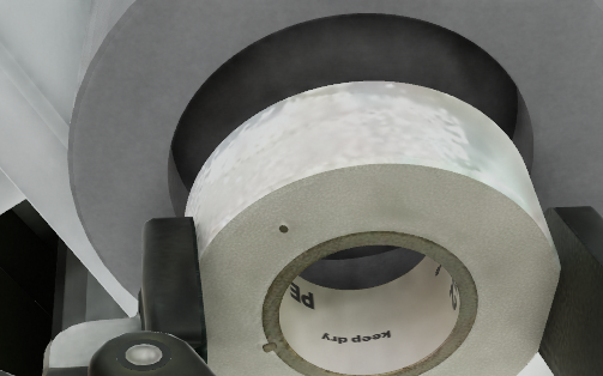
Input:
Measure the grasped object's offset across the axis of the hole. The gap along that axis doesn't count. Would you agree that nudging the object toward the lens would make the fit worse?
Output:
No
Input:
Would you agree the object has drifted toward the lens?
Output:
No
